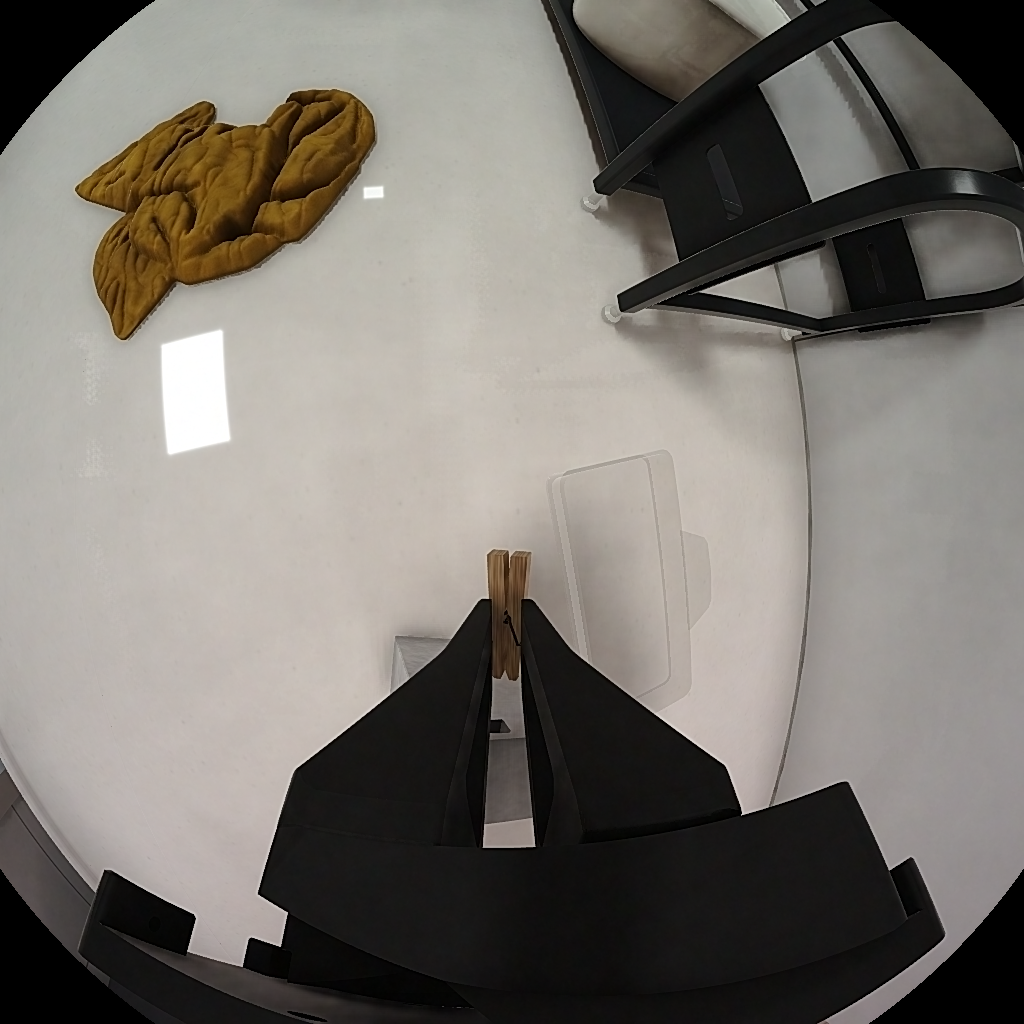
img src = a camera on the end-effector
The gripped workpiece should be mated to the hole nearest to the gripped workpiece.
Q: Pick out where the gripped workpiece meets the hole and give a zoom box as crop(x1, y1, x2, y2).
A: crop(410, 600, 600, 790)
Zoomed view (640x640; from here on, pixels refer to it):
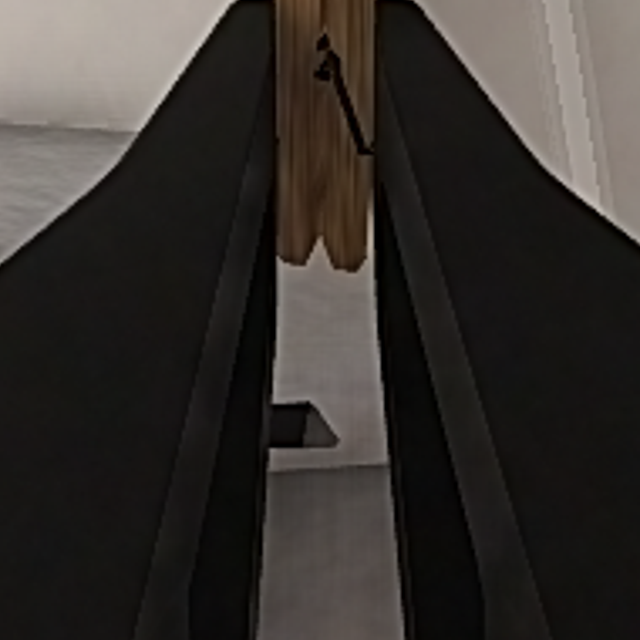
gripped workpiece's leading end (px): [327, 251]
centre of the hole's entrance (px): [275, 426]
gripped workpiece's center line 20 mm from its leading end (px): [332, 38]
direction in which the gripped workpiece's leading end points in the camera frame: [-0.02, 0.99, 0.14]
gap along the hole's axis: 17.4 mm
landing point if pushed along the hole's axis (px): [298, 420]
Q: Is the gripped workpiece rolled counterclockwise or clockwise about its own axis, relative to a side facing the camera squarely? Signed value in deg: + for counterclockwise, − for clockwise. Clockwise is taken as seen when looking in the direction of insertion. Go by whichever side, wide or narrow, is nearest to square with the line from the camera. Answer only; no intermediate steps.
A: -12.2
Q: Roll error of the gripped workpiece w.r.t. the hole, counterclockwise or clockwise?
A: clockwise
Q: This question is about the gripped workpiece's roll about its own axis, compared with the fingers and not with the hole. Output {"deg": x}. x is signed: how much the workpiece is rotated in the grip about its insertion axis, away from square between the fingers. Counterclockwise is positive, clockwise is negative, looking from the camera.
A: {"deg": -13.4}
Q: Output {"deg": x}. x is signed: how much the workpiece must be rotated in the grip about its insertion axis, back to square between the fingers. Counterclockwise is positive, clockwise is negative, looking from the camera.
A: {"deg": 13.4}
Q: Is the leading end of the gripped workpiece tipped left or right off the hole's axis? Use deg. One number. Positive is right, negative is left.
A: +7.2
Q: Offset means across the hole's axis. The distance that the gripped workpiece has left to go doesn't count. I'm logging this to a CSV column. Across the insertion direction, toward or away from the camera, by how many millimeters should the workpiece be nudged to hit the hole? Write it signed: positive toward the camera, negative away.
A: 1.8
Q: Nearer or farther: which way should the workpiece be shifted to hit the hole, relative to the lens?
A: Nearer
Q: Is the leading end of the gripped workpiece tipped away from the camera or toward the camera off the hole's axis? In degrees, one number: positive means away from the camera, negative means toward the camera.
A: +6.6
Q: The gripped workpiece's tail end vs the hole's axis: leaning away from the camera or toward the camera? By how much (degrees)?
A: toward, 6.6°
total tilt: 9.7°
